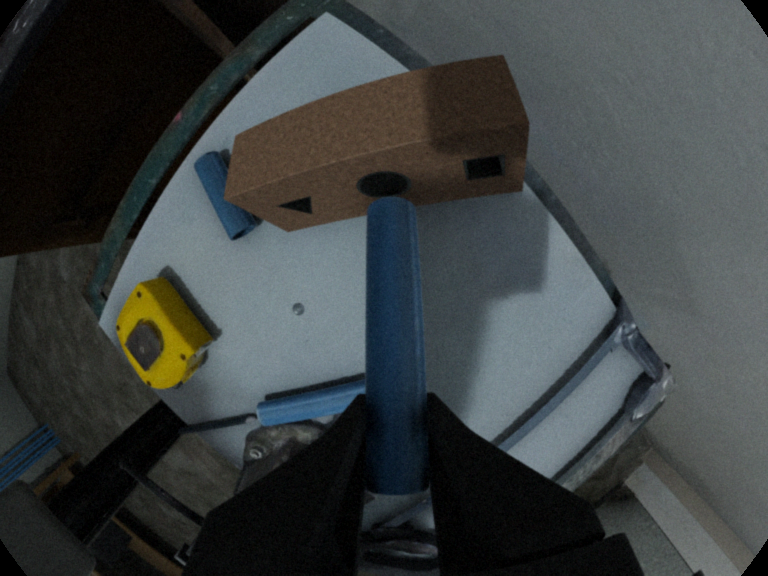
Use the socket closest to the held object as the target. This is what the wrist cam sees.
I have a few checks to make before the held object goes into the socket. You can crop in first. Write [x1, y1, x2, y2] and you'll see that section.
[250, 130, 520, 400]
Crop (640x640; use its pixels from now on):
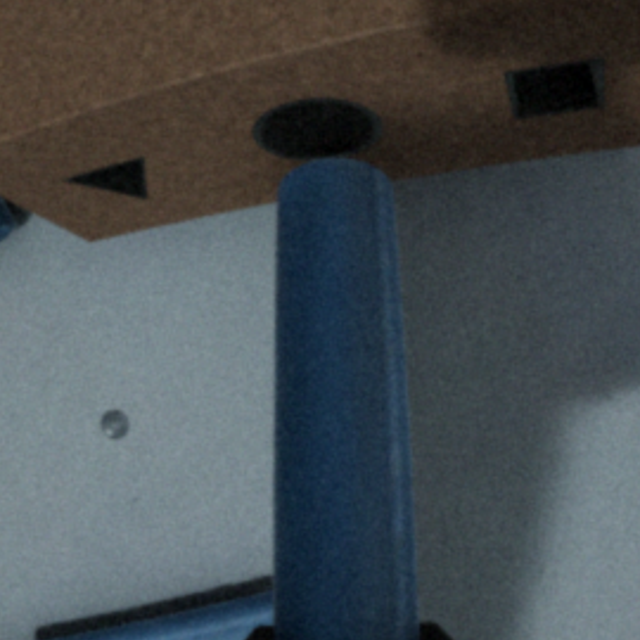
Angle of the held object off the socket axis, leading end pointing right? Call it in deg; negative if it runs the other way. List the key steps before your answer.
Leading end at (335, 193)
50 mm back along its center line: (342, 454)
If it were straight, that would be at (349, 465)
The difference has a component of 6.5 px left
At about 6.11 px/mm, that's 6.5 / 6.11 = 1.1 mm
Its rear end leans asin(1.1 / 50) = 1° that way, so its leading end points right
=> 1
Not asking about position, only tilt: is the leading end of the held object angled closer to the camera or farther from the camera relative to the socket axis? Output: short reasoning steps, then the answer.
If it were straight, the held object would be seen about 66° from end-on
It's seen about 54° from end-on
Its rear end leans 66 - 54 = 12° closer to the camera, so its leading end points farther from the camera
=> Farther
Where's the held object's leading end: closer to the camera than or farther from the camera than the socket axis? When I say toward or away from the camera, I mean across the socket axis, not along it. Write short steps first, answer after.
Leading end at (335, 193), socket at (317, 131)
Gap along the axis ≈ 14.3 mm
Pushed straight in, it lands at (331, 126)
Its miss has a component of 4.5 px closer to the camera
Scale that way ≈ 2.48 px/mm
Offset = 4.5 / 2.48 = 1.8 mm
=> Closer
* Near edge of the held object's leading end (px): (334, 156)
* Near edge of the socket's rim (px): (315, 102)
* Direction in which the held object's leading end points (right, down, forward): [-0.01, -0.92, 0.38]
